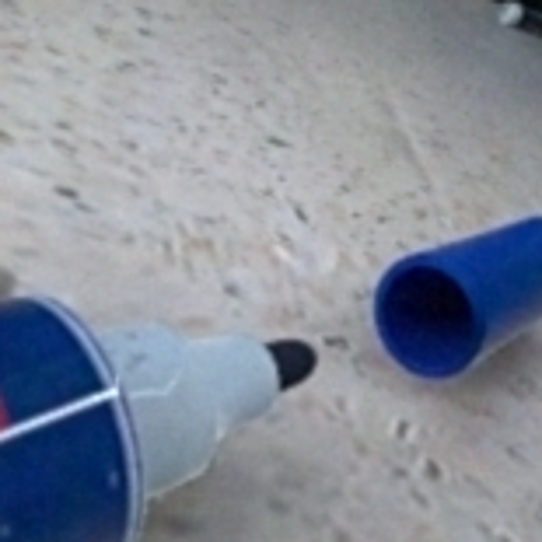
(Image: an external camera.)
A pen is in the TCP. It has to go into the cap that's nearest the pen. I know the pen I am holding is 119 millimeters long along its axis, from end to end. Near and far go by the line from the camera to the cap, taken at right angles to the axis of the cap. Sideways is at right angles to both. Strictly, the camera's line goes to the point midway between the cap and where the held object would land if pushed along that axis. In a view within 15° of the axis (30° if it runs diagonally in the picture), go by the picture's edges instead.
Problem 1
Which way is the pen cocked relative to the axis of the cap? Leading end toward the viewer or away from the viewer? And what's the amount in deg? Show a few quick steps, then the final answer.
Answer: Leading end at (312, 355)
20 mm back along its center line: (114, 417)
If it were straight, that would be at (131, 435)
The difference has a component of 9.2 px away from the viewer
At about 8.44 px/mm, that's 9.2 / 8.44 = 1.1 mm
Its rear end leans asin(1.1 / 20) = 3° that way, so its leading end points toward the viewer
Answer: toward, 3°
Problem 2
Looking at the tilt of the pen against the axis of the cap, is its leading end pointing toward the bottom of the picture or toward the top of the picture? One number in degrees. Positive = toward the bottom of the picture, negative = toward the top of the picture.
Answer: 5
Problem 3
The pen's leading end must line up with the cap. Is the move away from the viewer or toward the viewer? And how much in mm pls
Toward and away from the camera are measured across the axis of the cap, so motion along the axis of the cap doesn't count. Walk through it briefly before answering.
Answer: Leading end at (312, 355), cap at (426, 317)
Gap along the axis ≈ 22.7 mm
Pushed straight in, it lands at (431, 303)
Its miss has a component of 11.0 px toward the viewer
Scale that way ≈ 7.15 px/mm
Offset = 11.0 / 7.15 = 1.5 mm
Answer: away, 1.5 mm
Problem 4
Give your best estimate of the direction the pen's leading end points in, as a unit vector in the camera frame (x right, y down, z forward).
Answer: [0.59, -0.18, 0.78]
